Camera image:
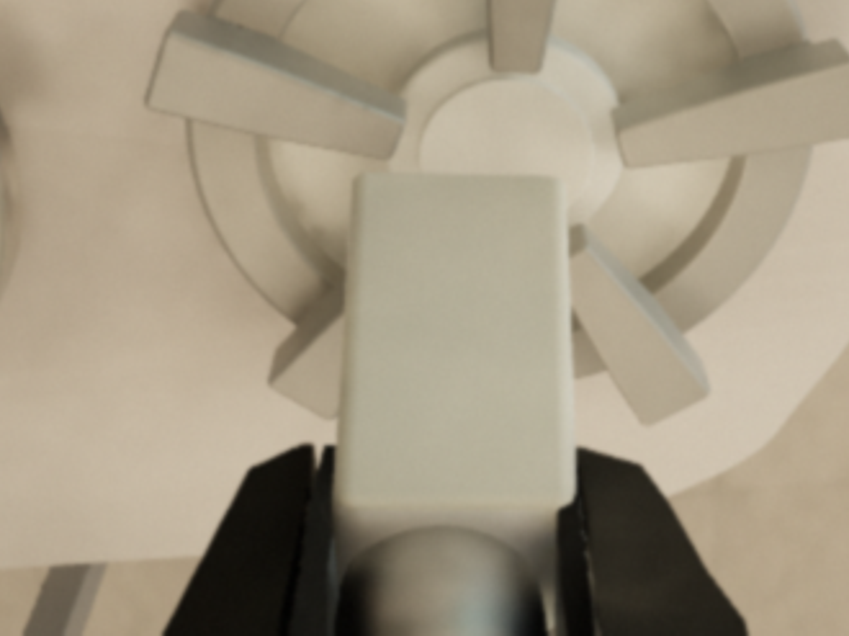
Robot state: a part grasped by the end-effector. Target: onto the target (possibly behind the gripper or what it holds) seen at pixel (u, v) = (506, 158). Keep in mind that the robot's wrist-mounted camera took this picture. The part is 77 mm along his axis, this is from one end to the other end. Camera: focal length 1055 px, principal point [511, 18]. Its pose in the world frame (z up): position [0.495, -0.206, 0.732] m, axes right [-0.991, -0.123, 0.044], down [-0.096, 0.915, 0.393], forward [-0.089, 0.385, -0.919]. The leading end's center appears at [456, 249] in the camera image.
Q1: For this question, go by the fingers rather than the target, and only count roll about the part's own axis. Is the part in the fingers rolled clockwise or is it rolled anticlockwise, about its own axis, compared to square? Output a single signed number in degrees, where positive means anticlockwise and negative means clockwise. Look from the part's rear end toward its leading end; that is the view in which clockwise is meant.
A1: -4
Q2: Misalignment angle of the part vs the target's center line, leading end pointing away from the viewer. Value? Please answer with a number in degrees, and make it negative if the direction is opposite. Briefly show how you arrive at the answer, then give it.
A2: Leading end at [456, 249]
50 mm back along its center line: [453, 527]
If it were straight, that would be at [455, 483]
The difference has a component of 48.4 px away from the viewer
At about 5.72 px/mm, that's 48.4 / 5.72 = 8.5 mm
Its rear end leans asin(8.5 / 50) = 10° that way, so its leading end points toward the viewer
Final answer: -10
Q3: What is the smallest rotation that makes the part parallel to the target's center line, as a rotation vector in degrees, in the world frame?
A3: [10, 1, 0]
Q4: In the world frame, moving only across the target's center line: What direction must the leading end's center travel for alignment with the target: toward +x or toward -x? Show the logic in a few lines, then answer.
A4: Move to the right ≈ 9.8 mm, along [-0.99, -0.14, 0.00]
Move away from the viewer ≈ 3.5 mm, along [-0.14, 0.99, 0.00]
x: 9.8 × -0.99 + 3.5 × -0.14 = -10.2 mm
Final answer: -x
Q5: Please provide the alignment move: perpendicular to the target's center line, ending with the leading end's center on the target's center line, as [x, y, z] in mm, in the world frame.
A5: [-10.2, 2.1, 0.0]
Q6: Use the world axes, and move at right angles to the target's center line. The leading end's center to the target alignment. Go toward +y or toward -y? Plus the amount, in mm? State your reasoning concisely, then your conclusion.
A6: Move to the right ≈ 9.8 mm, along [-0.99, -0.14, 0.00]
Move away from the viewer ≈ 3.5 mm, along [-0.14, 0.99, 0.00]
y: 9.8 × -0.14 + 3.5 × 0.99 = 2.1 mm
Final answer: +y, 2.1 mm
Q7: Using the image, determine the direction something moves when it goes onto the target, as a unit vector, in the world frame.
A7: [0.00, 0.00, -1.00]
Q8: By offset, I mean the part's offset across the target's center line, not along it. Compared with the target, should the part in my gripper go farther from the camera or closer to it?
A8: It should go farther from the camera.
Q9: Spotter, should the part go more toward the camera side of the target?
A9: No
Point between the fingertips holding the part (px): [453, 492]
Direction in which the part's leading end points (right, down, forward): [-0.03, -0.54, 0.84]
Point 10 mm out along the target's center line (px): [508, 185]
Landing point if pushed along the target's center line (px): [457, 145]
